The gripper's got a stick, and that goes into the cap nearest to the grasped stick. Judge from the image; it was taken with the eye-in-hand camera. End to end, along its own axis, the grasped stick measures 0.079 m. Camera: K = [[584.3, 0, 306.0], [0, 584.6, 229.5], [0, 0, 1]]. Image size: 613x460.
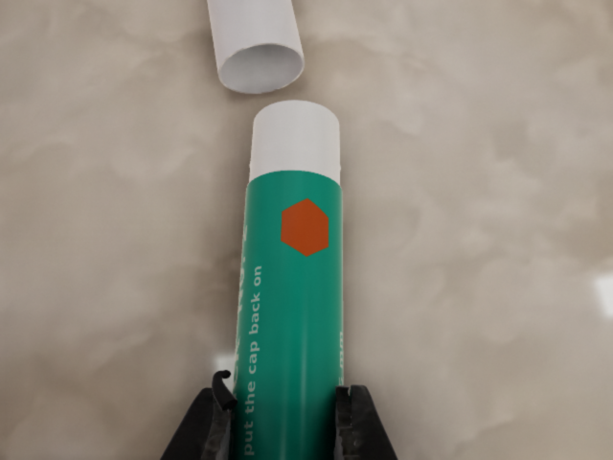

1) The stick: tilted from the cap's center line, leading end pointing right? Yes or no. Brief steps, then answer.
Leading end at (296, 124)
50 mm back along its center line: (288, 367)
If it were straight, that would be at (344, 366)
The difference has a component of 54.6 px left
At about 5.59 px/mm, that's 54.6 / 5.59 = 9.8 mm
Its rear end leans asin(9.8 / 50) = 11° that way, so its leading end points right
Final answer: yes
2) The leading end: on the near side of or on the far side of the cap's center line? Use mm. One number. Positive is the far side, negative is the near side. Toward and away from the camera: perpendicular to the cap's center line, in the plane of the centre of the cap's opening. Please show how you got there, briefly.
Leading end at (296, 124), cap at (261, 70)
Gap along the axis ≈ 16.4 mm
Pushed straight in, it lands at (283, 57)
Its miss has a component of 8.4 px to the near side
Scale that way ≈ 2.61 px/mm
Offset = 8.4 / 2.61 = 3.2 mm
Final answer: -3.2
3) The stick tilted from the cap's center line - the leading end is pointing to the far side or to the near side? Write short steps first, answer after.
If it were straight, the stick would be seen about 63° from end-on
It's seen about 57° from end-on
Its rear end leans 63 - 57 = 6° to the near side, so its leading end points to the far side
Final answer: far side
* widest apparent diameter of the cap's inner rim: 83 px
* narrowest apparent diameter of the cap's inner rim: 46 px
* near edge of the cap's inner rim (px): (256, 45)
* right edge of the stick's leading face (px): (339, 123)
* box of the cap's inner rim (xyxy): [221, 44, 302, 92]
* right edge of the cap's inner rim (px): (302, 62)
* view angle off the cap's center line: 57 deg
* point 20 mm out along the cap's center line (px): (276, 151)
